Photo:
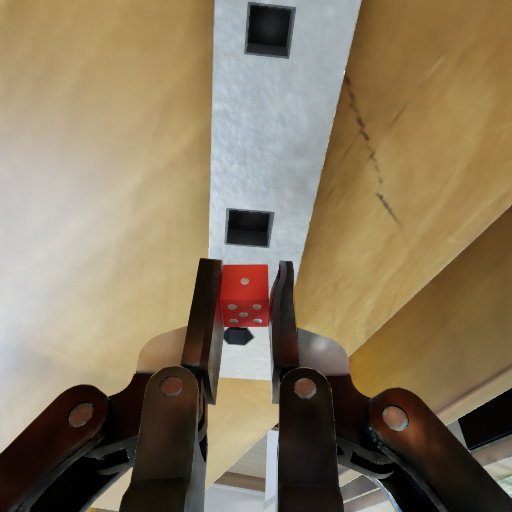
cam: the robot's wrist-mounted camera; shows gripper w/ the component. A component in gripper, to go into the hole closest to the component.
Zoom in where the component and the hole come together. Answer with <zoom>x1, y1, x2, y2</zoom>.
<zoom>140, 180, 320, 360</zoom>
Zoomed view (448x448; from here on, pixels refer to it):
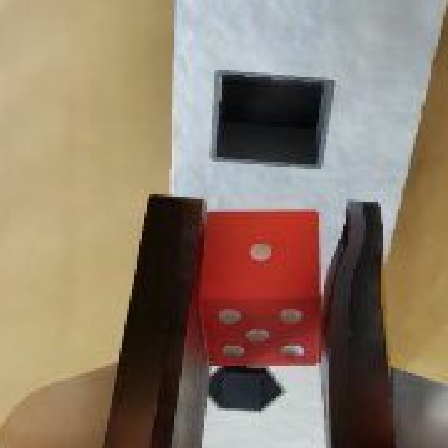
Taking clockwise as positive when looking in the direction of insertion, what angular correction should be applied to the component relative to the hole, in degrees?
6.4°
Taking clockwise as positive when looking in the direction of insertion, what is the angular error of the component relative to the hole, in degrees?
-6.4°
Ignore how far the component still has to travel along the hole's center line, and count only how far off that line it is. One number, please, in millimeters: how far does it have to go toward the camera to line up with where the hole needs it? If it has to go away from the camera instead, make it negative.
+3 mm
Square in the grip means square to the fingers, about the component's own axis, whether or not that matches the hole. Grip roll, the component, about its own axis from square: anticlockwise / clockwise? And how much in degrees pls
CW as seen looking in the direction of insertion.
anticlockwise, 0.1 deg
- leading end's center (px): (264, 244)
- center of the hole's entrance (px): (270, 121)
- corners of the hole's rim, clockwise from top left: (220, 73), (329, 83), (317, 165), (215, 157)
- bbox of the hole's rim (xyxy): [215, 73, 329, 165]
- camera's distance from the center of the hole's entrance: 14.5 cm
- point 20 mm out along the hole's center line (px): (265, 217)
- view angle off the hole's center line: 38.5 deg
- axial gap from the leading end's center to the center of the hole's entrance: 22 mm
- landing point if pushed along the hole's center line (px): (269, 138)
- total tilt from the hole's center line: 4.1 deg
